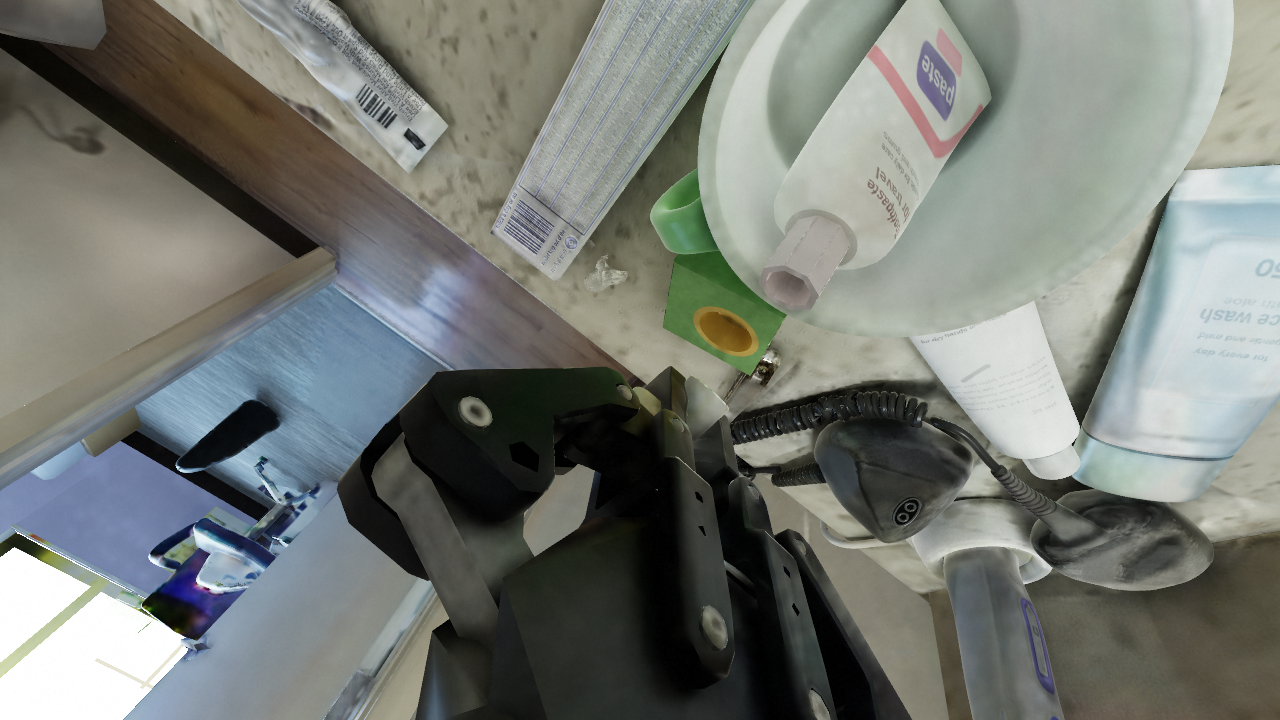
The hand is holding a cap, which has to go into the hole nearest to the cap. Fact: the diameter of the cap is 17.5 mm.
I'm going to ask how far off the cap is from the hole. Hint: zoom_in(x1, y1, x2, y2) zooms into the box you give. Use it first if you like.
zoom_in(650, 270, 820, 440)
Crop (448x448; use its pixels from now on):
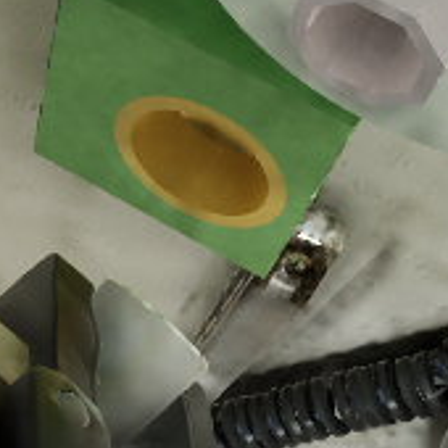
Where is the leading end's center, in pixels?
[158, 320]
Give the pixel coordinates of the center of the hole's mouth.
[197, 164]
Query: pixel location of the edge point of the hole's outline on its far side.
[177, 199]
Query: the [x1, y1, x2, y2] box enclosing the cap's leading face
[108, 274, 210, 366]
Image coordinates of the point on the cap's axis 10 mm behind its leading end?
[106, 377]
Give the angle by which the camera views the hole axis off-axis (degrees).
57
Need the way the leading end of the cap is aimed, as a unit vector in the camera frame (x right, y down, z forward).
[0.68, -0.73, 0.05]
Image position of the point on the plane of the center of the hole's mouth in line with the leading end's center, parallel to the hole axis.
[239, 186]
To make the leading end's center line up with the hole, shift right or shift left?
Left
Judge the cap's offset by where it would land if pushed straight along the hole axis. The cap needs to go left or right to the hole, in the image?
Left
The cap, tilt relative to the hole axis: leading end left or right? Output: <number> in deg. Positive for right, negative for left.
11
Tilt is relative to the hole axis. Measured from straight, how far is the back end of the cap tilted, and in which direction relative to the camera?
21°, away from the camera
